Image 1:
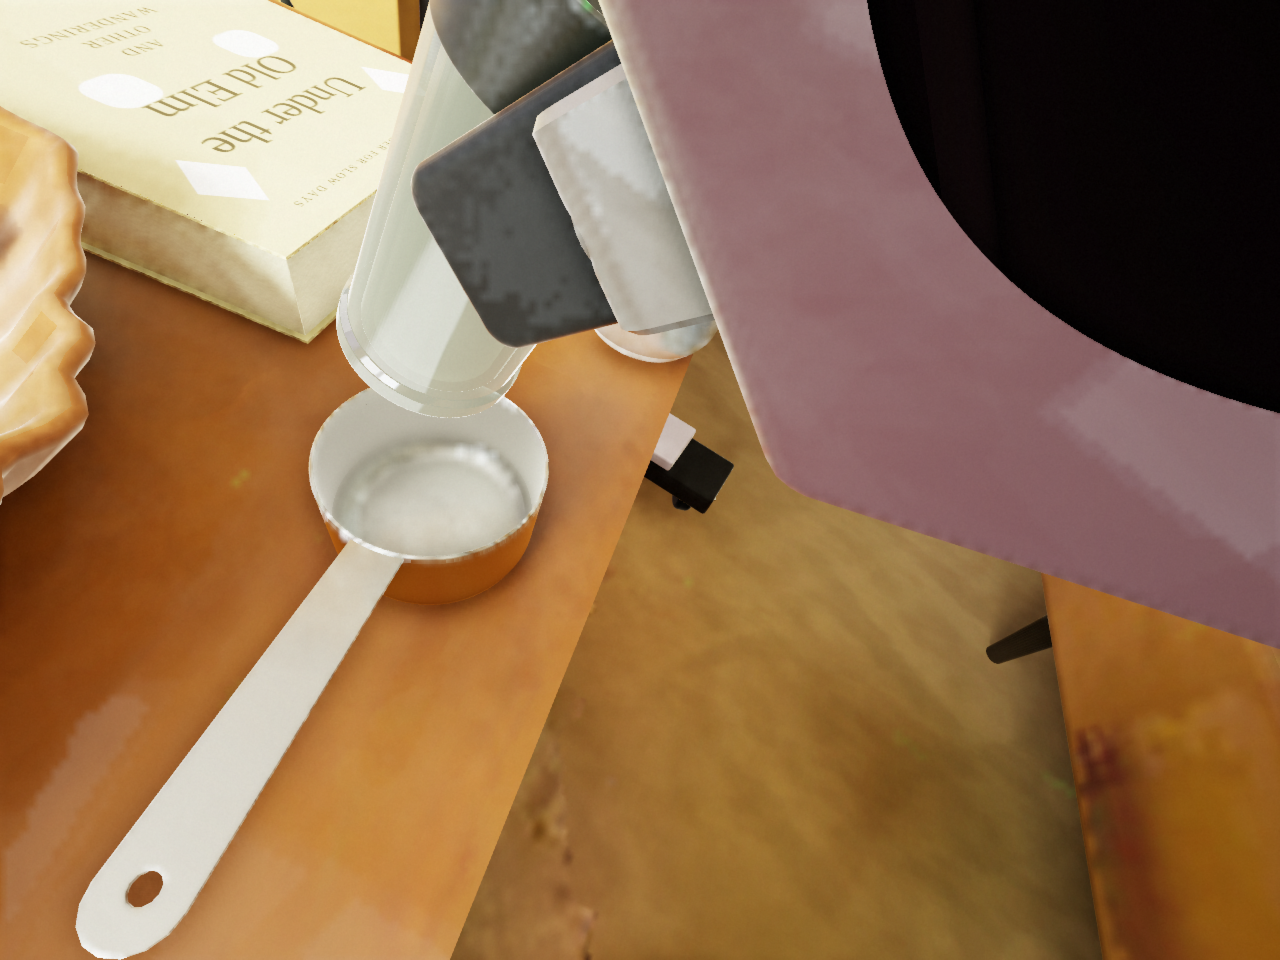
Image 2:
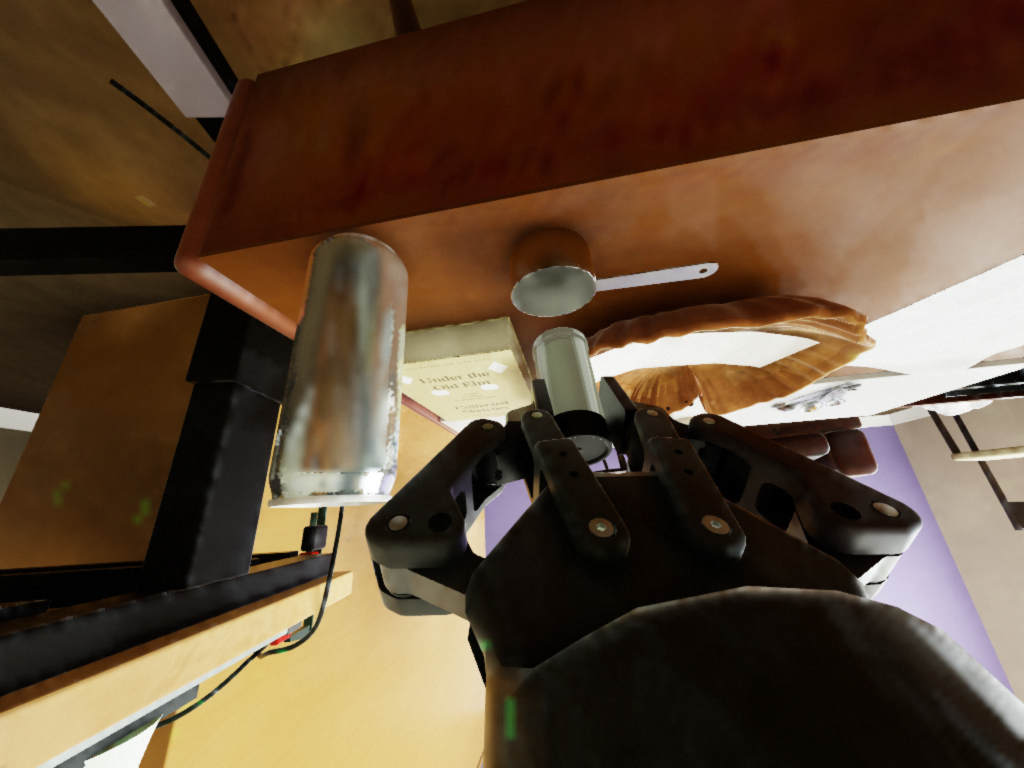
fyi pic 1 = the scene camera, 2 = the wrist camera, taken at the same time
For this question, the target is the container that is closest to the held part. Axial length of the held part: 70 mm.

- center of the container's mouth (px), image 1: [436, 458]
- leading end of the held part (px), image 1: [432, 340]
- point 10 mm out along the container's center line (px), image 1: [435, 432]
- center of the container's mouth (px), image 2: [553, 294]
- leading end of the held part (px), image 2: [559, 348]
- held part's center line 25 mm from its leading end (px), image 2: [565, 379]
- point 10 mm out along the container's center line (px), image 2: [555, 307]
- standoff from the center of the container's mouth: 38 mm
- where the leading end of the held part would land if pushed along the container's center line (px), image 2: [553, 294]
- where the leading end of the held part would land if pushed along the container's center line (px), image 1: [435, 457]
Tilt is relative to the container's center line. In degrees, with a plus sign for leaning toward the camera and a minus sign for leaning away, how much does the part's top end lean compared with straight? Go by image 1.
+12°
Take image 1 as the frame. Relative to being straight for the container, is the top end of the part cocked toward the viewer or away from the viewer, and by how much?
Toward the viewer, 12°
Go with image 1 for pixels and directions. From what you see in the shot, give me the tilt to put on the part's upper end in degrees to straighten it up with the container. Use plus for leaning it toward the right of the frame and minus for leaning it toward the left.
-16°
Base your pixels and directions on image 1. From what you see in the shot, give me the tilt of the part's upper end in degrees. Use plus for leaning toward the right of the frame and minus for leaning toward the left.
16°
